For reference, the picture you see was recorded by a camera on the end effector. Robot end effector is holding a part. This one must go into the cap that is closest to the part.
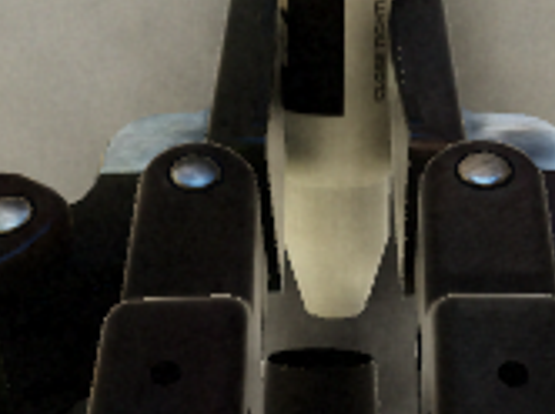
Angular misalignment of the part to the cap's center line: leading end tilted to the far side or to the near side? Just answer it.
far side
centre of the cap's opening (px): [319, 360]
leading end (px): [334, 306]
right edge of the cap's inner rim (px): [373, 360]
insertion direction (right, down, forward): [-0.01, 0.99, -0.14]
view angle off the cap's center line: 80°
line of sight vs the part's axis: 68°
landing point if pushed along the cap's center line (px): [334, 358]
